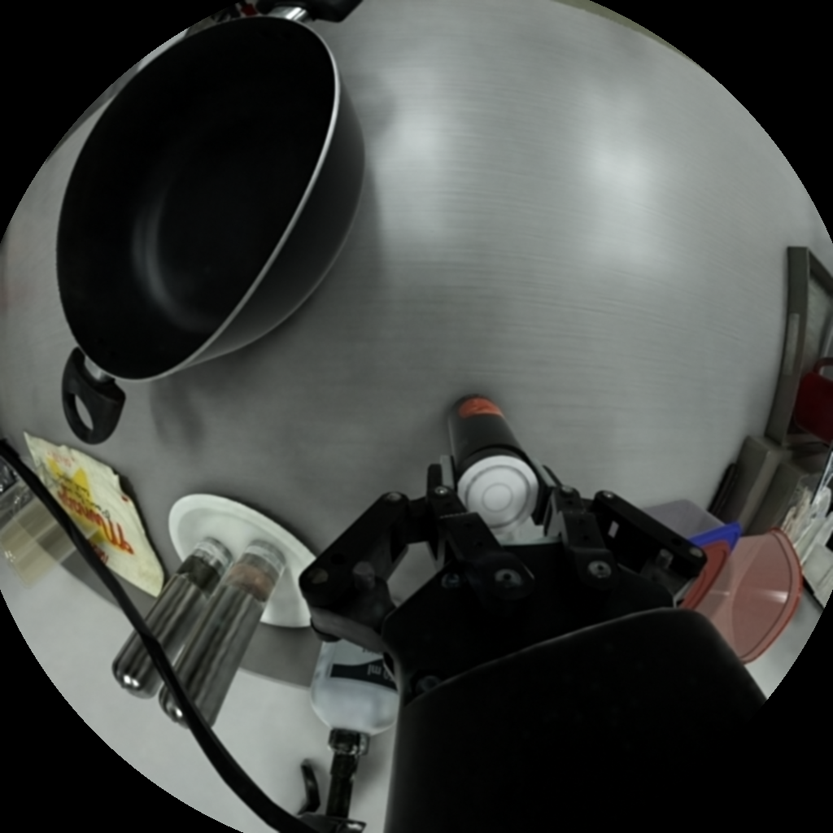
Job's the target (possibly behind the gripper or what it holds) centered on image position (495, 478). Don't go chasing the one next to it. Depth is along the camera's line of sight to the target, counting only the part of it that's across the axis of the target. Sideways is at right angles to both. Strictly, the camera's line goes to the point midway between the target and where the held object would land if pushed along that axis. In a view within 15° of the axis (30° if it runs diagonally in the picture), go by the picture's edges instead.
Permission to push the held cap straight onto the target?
No. Swing the held cap's back end 4° left and 10° to the far side, pivoting on its leading end. Move the held cap 3.0 mm right. Then push it straight on.
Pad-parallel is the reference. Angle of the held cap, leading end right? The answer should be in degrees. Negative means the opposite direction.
0
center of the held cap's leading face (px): x=492, y=487
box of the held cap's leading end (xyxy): [452, 448, 530, 522]
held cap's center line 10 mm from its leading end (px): x=496, y=495
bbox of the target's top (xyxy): [457, 443, 532, 510]
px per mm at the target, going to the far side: 1.6
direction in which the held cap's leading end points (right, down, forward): [0.03, -0.17, 0.99]
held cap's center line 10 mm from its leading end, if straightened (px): x=495, y=499
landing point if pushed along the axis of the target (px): x=489, y=480
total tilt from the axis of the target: 11°
